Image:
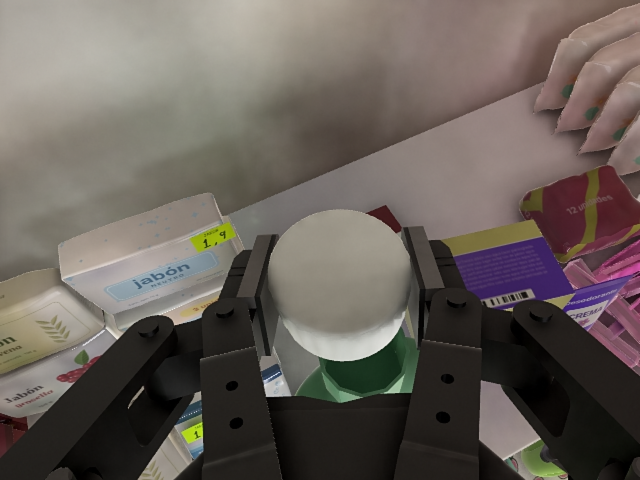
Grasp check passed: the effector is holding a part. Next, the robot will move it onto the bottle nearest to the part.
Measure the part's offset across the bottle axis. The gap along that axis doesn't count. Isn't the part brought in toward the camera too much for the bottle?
No
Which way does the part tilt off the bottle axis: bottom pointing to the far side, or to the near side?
far side
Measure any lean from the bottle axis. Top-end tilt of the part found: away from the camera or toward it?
The top end is tilted 7° toward the camera.
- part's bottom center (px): (342, 302)
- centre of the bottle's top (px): (362, 350)
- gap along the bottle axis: 33.2 mm
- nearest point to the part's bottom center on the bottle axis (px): (362, 320)
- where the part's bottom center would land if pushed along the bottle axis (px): (346, 334)
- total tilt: 7 degrees
